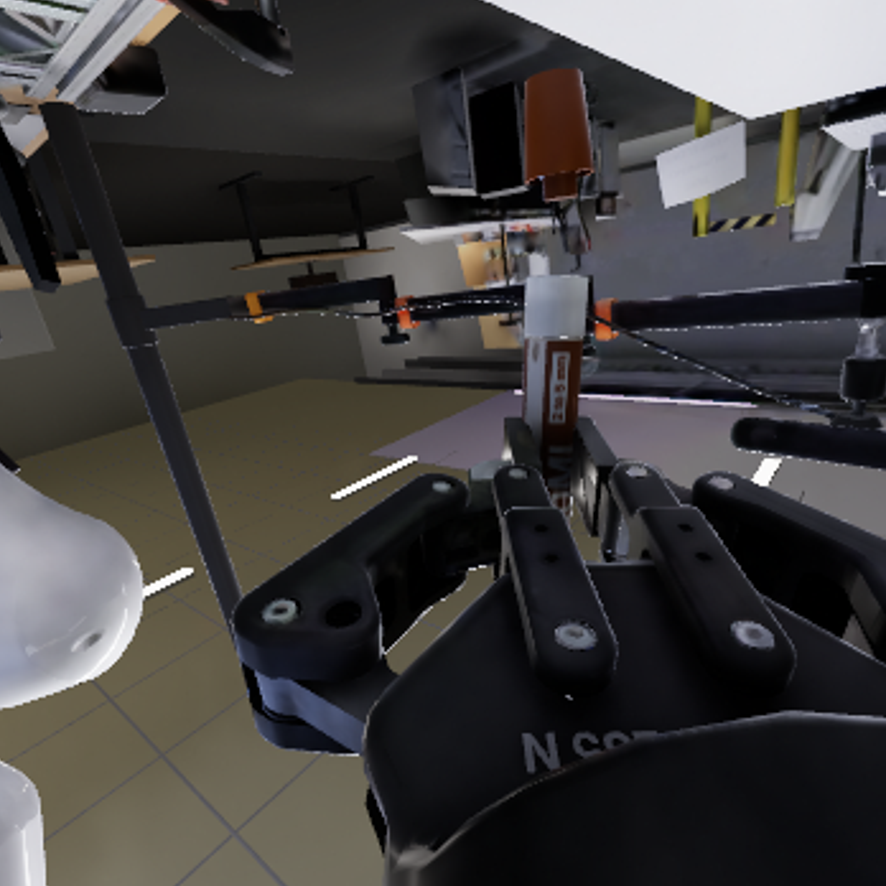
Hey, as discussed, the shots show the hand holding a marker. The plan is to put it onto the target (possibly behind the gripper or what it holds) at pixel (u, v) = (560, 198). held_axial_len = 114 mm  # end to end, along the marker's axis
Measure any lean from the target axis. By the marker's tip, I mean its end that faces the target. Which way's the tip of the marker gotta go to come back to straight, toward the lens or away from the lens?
Toward

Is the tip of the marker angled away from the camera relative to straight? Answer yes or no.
yes

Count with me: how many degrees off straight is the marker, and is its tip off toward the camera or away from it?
4.5 degrees, away from the camera.

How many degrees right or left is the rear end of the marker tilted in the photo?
7.8° left.

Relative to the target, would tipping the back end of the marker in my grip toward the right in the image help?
Yes

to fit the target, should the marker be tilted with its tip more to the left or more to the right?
left

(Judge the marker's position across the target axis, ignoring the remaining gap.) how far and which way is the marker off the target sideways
2.6 mm left
